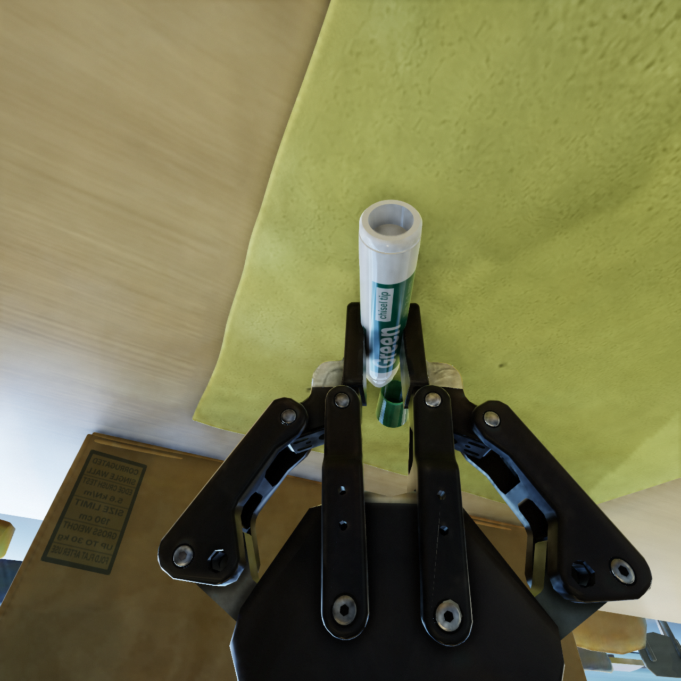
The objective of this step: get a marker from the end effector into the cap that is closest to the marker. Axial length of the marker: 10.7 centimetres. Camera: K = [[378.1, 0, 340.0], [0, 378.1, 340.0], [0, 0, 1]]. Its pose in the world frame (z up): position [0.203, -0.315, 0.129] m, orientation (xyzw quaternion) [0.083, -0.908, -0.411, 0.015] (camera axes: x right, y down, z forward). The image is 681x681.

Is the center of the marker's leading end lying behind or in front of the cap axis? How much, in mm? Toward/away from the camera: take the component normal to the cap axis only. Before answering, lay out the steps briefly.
Leading end at [379, 380], cap at [395, 391]
Gap along the axis ≈ 12.3 mm
Pushed straight in, it lands at [377, 393]
Its miss has a component of 4.5 px toward the viewer
Scale that way ≈ 1.53 px/mm
Offset = 4.5 / 1.53 = 2.9 mm
Final answer: In front, 2.9 mm
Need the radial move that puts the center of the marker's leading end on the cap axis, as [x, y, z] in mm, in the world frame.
[-9.3, -1.7, -1.7]
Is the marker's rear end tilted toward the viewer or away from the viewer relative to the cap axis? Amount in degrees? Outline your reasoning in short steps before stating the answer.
If it were straight, the marker would be seen about 36° from end-on
It's seen about 24° from end-on
Its rear end leans 36 - 24 = 12° toward the viewer, so its leading end points away from the viewer
Final answer: Toward, 12°
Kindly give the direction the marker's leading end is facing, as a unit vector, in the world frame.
[-0.21, 0.96, -0.20]
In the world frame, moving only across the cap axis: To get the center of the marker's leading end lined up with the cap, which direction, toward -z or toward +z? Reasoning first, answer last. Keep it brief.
Move to the right ≈ 9.1 mm, along [-0.97, -0.18, 0.14]
Move away from the viewer ≈ 3.0 mm, along [-0.14, -0.02, -0.99]
z: 9.1 × 0.14 + 3.0 × -0.99 = -1.7 mm
Final answer: -z
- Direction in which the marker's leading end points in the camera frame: [0.06, 0.50, 0.86]
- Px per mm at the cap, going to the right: 1.9
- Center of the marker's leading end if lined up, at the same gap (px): [397, 378]
